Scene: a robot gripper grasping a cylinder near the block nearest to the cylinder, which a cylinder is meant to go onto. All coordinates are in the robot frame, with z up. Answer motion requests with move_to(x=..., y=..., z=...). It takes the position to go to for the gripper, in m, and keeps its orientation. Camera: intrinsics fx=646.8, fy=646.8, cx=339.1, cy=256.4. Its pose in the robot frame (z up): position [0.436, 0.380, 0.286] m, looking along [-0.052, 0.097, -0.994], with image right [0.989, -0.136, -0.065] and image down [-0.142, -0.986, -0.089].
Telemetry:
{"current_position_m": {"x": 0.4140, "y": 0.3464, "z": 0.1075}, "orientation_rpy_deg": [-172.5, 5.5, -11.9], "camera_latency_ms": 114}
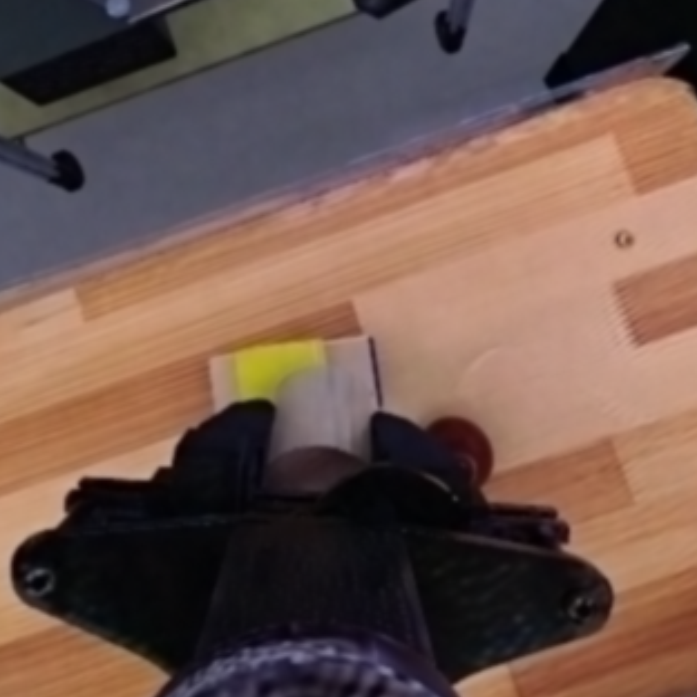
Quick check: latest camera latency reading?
114 ms
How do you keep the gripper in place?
move_to(x=0.4140, y=0.3464, z=0.1075)
